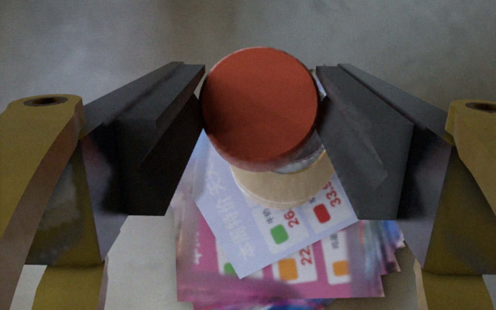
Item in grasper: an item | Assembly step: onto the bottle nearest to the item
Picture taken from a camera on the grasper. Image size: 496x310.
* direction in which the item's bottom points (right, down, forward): [0.03, 0.20, 0.98]
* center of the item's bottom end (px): (259, 119)
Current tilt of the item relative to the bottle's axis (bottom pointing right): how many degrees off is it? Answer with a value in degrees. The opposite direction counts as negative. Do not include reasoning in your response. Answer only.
-0.3
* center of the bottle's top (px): (289, 121)
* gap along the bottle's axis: 8.8 mm
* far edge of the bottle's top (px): (293, 78)
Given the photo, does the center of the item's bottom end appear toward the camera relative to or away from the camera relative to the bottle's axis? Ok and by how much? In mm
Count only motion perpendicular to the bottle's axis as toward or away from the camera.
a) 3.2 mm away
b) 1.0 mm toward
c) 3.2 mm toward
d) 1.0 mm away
c
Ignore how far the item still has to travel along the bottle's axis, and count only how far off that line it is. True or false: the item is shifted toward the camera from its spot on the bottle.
True
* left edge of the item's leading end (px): (206, 113)
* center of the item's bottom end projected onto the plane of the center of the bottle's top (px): (259, 125)
